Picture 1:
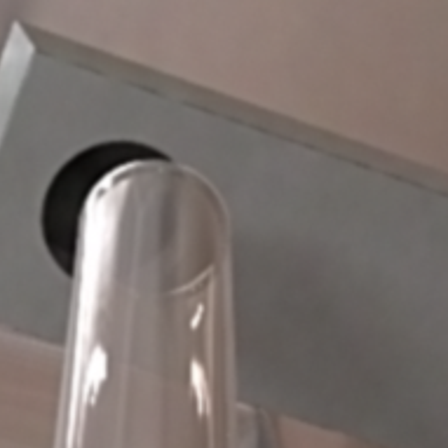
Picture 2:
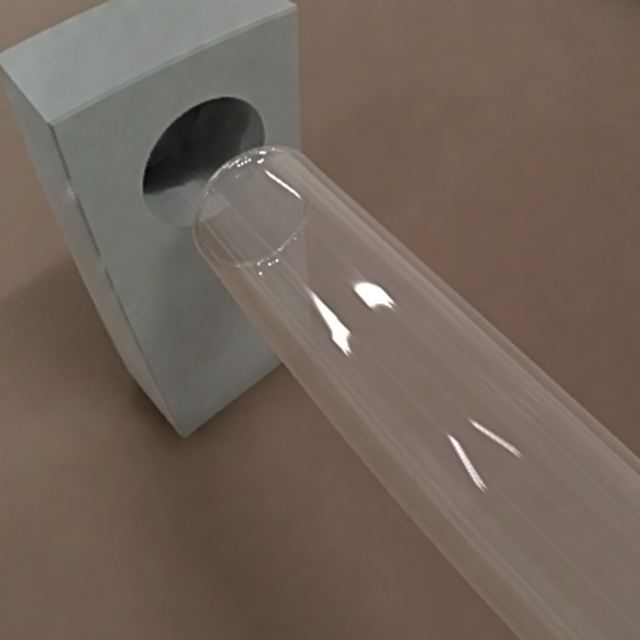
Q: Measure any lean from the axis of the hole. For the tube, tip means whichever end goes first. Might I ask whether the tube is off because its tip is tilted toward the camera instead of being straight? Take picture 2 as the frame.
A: No
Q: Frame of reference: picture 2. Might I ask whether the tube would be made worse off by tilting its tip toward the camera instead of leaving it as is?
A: No
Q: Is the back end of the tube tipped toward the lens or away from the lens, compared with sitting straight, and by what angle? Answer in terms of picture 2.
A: Toward the lens, 11°
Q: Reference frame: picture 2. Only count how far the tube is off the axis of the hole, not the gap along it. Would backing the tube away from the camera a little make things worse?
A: Yes
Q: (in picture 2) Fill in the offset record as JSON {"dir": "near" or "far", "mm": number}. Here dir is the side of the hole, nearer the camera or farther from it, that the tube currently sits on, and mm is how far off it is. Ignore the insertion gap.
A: {"dir": "far", "mm": 3.1}
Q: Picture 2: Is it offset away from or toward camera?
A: Away
